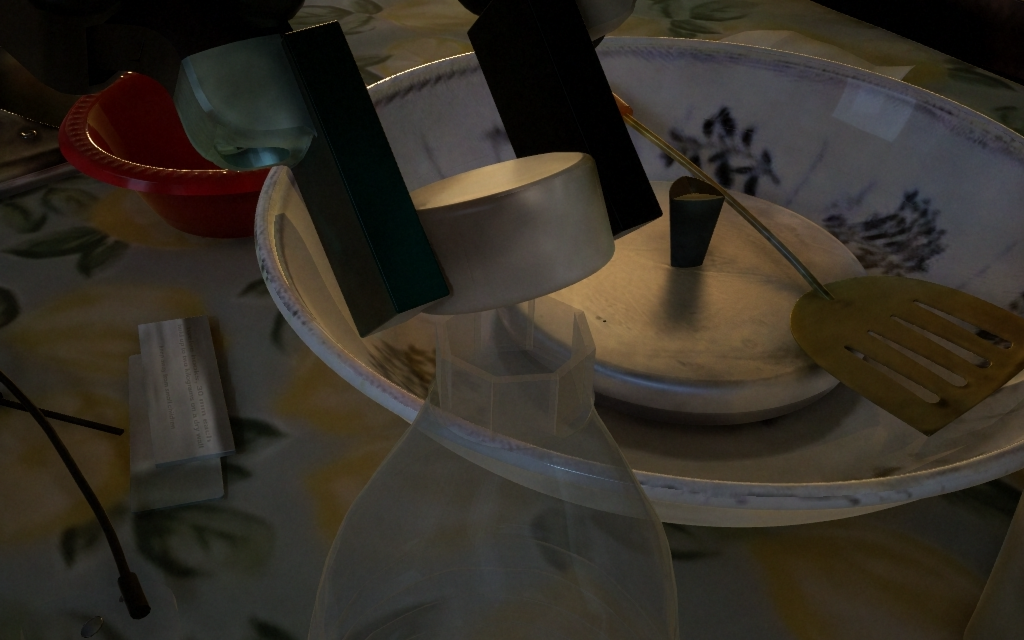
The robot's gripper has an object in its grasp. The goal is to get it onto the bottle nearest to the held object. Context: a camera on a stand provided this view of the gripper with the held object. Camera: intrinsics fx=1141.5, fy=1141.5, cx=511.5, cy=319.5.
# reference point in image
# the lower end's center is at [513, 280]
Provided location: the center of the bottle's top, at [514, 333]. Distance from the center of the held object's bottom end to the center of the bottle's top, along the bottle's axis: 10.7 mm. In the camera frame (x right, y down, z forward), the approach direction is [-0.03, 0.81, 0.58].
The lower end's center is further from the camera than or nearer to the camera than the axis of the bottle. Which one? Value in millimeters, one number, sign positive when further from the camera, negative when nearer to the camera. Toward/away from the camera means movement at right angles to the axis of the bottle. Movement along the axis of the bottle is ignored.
-2.6
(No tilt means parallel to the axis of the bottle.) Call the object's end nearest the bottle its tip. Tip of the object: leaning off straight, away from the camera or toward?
Toward
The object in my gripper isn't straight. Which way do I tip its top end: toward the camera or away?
Toward the camera.
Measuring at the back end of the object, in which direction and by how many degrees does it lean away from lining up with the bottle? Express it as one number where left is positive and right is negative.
+17.1°
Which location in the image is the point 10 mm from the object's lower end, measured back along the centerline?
[493, 208]
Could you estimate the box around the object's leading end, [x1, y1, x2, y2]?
[411, 245, 617, 319]
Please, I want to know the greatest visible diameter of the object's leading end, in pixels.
213
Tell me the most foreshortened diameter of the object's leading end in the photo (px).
49
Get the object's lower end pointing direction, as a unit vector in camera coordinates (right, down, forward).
[0.26, 0.93, 0.26]
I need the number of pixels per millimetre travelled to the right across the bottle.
7.1
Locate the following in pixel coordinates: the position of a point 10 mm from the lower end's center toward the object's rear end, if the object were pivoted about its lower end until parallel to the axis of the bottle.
[515, 215]
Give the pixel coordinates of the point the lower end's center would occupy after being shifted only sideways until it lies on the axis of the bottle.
[516, 269]
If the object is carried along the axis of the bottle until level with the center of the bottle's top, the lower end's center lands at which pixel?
[511, 344]
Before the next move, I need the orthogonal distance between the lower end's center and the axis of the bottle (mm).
2.7
